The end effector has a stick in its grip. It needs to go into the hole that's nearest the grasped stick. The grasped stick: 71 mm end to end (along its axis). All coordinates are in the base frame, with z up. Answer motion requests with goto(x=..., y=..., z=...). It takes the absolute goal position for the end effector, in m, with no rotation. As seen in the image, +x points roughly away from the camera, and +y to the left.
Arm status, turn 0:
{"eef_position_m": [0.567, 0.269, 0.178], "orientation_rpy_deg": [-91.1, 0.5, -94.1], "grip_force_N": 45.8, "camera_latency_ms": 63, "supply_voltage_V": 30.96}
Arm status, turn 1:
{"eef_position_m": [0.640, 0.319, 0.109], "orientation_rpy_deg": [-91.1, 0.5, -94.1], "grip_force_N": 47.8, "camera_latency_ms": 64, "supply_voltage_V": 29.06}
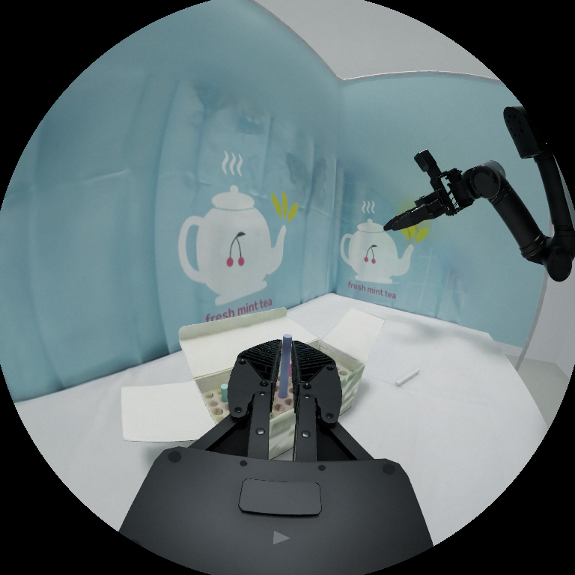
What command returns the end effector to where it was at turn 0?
goto(x=0.567, y=0.269, z=0.178)
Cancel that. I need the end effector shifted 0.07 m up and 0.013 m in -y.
goto(x=0.640, y=0.306, z=0.179)
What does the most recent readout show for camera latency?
64 ms
